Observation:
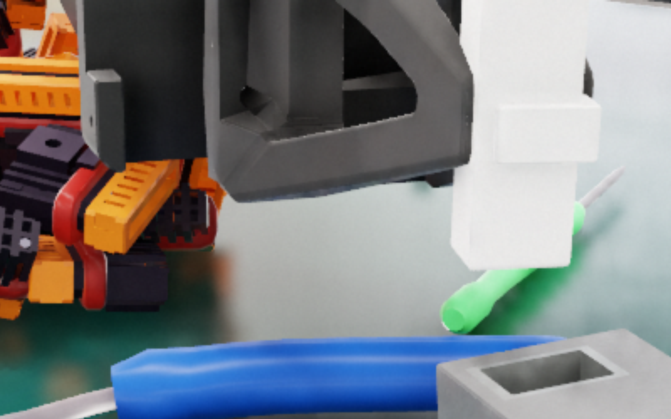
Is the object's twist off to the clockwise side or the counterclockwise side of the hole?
clockwise
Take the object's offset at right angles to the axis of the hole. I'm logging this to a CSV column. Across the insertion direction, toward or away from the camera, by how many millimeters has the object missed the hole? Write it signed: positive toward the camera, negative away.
-7.3
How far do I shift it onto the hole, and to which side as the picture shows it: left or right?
5.9 mm to the right
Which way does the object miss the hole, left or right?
left
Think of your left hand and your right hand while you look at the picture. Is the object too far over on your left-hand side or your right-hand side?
It's too far over on the left-hand side.
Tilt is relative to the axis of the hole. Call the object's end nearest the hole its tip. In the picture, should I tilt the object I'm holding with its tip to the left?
No
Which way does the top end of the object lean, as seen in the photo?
Right
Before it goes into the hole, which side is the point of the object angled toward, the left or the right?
It's angled toward the left.
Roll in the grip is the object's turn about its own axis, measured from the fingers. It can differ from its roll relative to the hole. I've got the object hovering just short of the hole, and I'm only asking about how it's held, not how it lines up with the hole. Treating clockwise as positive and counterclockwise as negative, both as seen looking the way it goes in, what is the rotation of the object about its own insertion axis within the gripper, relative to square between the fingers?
8°
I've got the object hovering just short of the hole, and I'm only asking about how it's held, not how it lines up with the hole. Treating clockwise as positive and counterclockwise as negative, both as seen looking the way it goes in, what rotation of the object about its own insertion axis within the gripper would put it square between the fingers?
-8°
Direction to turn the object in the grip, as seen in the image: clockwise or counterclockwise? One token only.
counterclockwise
